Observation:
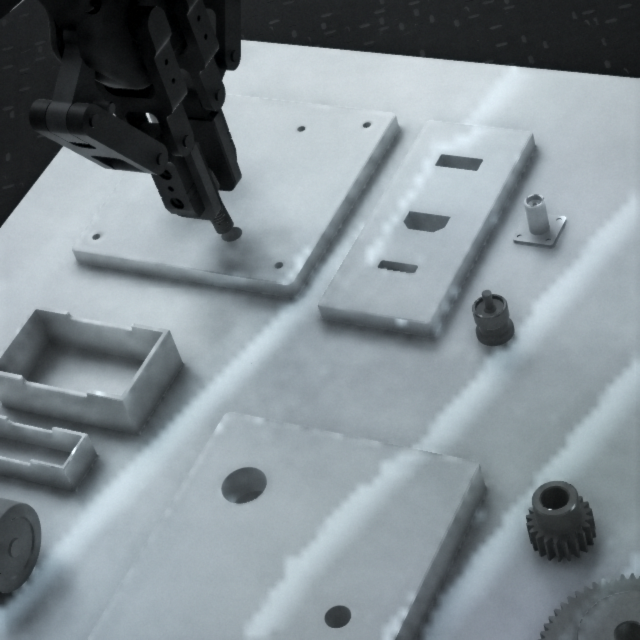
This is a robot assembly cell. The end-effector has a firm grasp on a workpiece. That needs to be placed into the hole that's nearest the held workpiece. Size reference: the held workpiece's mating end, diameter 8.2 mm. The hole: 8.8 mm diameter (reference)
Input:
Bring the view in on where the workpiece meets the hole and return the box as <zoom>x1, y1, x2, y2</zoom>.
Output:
<zoom>180, 180, 280, 280</zoom>
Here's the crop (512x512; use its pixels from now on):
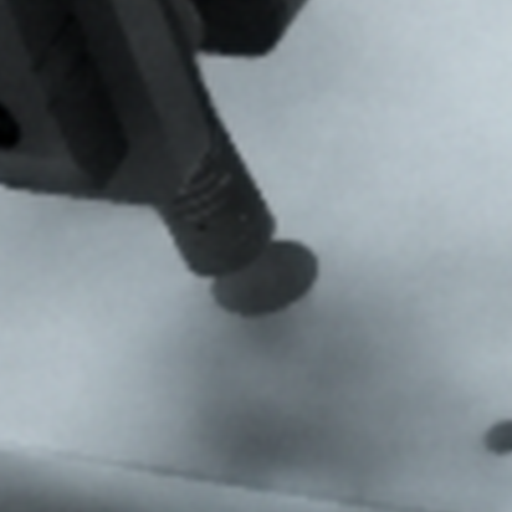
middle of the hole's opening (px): (265, 276)
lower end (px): (233, 246)
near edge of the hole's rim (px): (276, 309)
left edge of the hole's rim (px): (213, 294)
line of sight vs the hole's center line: 51 degrees
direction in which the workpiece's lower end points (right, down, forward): [0.37, 0.71, 0.59]
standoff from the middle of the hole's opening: 3.3 mm
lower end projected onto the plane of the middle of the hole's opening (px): (243, 275)
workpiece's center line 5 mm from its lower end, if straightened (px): (217, 201)

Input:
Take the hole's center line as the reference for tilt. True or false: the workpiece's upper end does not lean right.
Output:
true

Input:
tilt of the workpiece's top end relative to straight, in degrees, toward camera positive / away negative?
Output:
-6°

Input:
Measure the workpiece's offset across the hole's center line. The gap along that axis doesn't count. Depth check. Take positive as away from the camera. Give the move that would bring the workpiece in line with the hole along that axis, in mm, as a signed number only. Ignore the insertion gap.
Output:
-1.1

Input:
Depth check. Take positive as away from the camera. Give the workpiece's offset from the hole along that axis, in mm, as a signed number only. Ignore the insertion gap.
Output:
+1.1
